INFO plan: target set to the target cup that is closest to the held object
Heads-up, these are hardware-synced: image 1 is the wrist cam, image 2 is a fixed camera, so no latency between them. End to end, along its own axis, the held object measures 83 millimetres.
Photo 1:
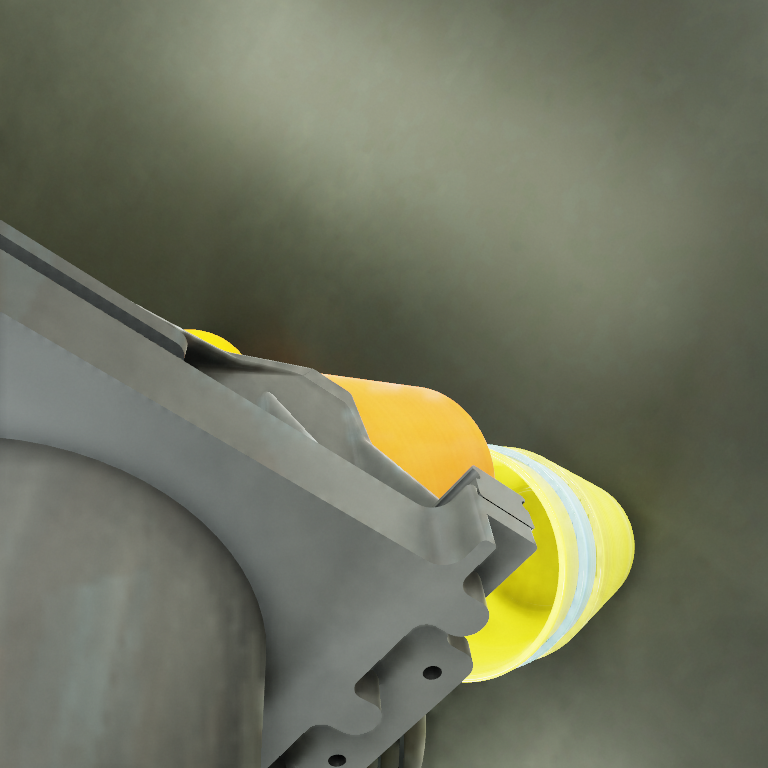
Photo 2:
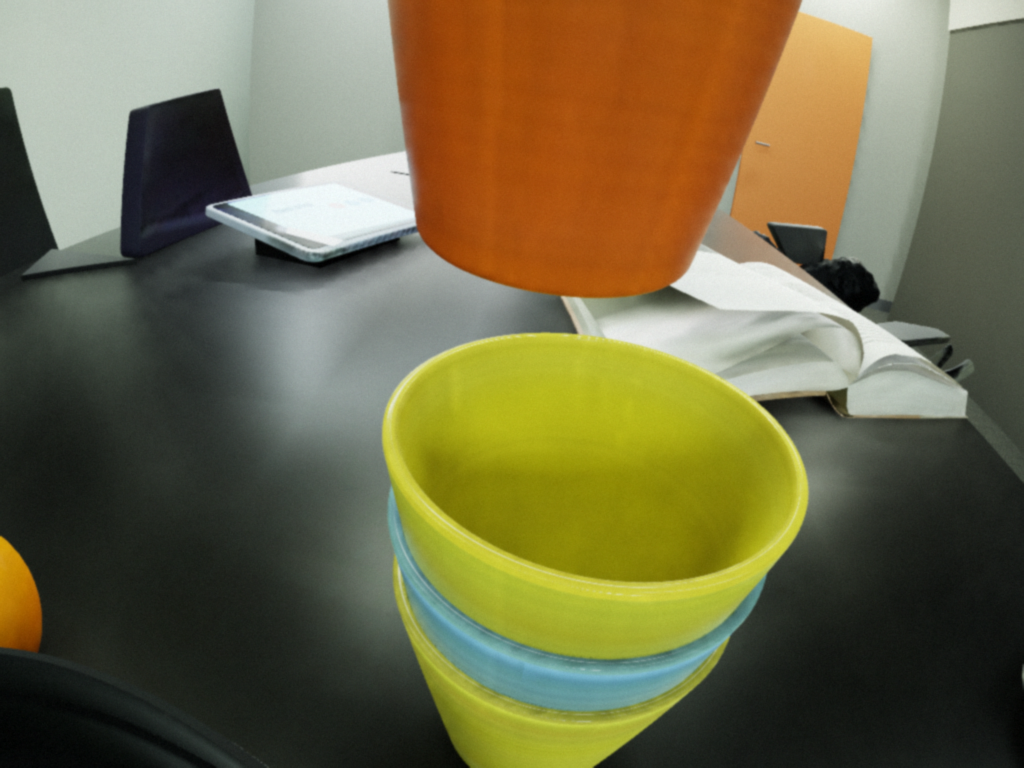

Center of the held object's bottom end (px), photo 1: [418, 475]
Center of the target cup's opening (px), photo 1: [452, 560]
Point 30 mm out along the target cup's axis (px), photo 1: [408, 567]
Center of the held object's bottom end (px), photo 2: [555, 232]
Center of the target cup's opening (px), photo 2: [605, 422]
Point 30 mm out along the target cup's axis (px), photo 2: [637, 260]
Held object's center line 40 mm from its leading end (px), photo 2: [583, 32]
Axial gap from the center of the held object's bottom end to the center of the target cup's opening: 27.5 mm
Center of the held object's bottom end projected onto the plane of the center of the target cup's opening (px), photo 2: [539, 355]
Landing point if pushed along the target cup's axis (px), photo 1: [458, 476]
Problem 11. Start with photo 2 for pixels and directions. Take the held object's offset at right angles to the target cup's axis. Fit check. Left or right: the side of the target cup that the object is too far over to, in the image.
Left
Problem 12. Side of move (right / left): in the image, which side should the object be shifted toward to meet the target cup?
Right
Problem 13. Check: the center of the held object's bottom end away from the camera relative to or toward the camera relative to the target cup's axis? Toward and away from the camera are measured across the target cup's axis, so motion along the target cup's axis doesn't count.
Away
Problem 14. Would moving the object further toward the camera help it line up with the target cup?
Yes
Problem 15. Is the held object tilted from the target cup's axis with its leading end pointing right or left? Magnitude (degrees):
Left, 2°
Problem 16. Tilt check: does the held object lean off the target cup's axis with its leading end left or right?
Left
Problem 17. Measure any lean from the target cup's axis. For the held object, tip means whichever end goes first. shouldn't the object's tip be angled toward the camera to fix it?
yes
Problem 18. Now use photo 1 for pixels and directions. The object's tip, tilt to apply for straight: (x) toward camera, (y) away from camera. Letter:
y
